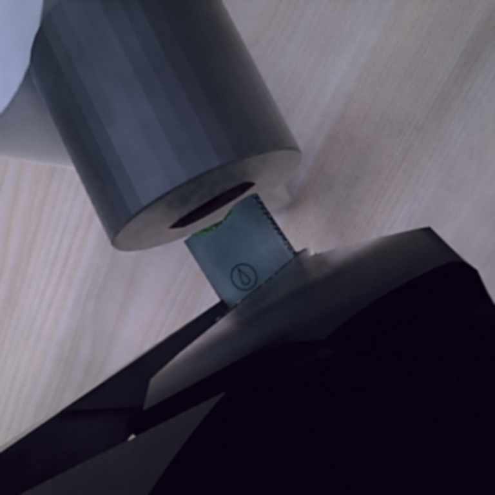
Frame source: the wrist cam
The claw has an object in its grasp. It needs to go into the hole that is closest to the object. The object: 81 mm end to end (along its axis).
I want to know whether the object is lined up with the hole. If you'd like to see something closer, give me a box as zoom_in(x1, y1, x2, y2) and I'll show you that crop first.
zoom_in(140, 140, 310, 310)
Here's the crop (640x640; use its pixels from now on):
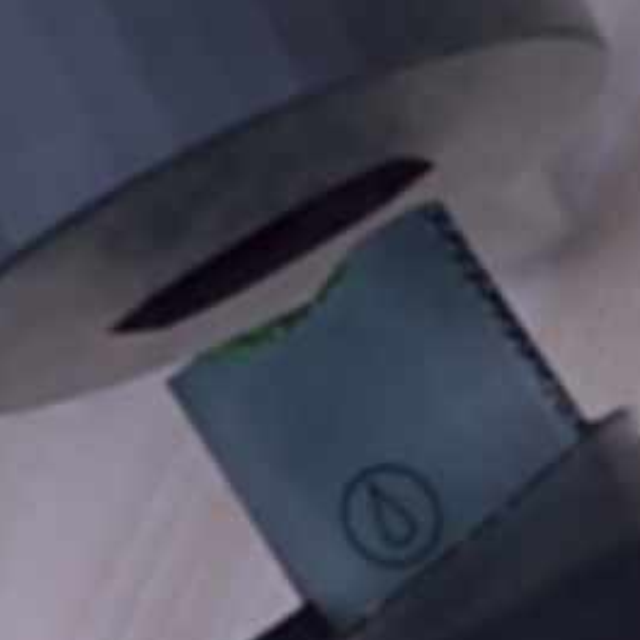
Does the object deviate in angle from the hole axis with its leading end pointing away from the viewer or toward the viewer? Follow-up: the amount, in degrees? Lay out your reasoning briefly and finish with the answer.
If it were straight, the object would be seen about 80° from end-on
It's seen about 83° from end-on
Its rear end leans 83 - 80 = 3° away from the viewer, so its leading end points toward the viewer
=> Toward, 3°
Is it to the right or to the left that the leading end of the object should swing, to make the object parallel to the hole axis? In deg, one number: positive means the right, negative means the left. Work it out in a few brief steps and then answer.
Leading end at (303, 292)
20 mm back along its center line: (450, 521)
If it were straight, that would be at (425, 536)
The difference has a component of 28.8 px to the right
At about 13.72 px/mm, that's 28.8 / 13.72 = 2.1 mm
Its rear end leans asin(2.1 / 20) = 6° that way, so its leading end points to the left
=> 6
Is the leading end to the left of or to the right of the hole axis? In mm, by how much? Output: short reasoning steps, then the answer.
Leading end at (303, 292), hole at (271, 250)
Gap along the axis ≈ 3.6 mm
Pushed straight in, it lands at (281, 248)
Its miss has a component of 9.5 px to the right
Scale that way ≈ 13.64 px/mm
Offset = 9.5 / 13.64 = 0.7 mm
=> Right, 0.7 mm
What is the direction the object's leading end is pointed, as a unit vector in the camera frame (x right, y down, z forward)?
[-0.54, -0.84, 0.01]
